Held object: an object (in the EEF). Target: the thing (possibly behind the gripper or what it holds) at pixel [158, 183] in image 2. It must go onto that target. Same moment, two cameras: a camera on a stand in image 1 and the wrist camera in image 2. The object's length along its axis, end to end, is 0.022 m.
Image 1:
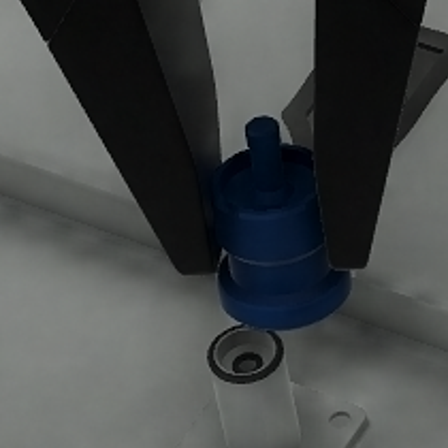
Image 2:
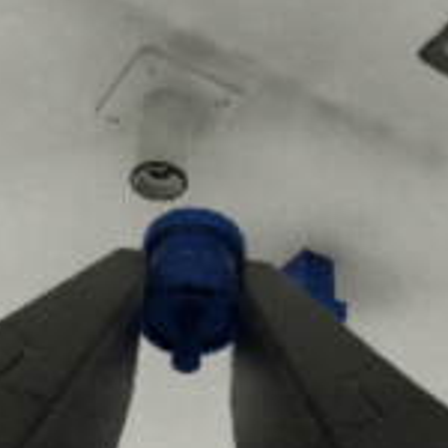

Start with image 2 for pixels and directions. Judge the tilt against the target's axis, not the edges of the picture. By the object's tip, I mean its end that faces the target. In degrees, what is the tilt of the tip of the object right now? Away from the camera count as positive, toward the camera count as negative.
+11°
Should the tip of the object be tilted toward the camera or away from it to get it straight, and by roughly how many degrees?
Toward the camera, 11°
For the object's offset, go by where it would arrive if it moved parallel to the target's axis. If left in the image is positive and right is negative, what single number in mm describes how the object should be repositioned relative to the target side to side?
+6.0 mm
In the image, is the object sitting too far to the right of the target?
Yes
